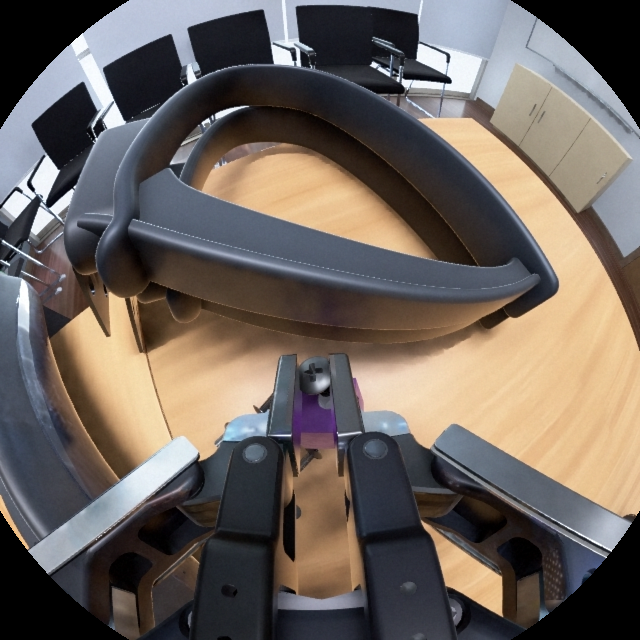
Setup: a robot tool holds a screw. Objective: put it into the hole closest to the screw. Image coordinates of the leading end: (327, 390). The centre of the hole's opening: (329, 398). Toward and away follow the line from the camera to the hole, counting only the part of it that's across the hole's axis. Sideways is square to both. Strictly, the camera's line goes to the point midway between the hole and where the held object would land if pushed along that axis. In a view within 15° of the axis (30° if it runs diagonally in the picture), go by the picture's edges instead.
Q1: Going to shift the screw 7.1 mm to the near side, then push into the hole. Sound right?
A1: Not yet. That move goes the wrong way. Tilt the screw's rear end 5 degrees right and 5 degrees to the far side, pivoting on its leading end. Move the screw 7.1 mm to the far side. Then push it straight in.
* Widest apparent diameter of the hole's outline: 22 px
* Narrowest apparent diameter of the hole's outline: 19 px
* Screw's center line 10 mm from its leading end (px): (319, 381)
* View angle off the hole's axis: 31 degrees
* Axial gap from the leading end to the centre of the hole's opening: 18.0 mm
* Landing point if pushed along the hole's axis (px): (337, 408)
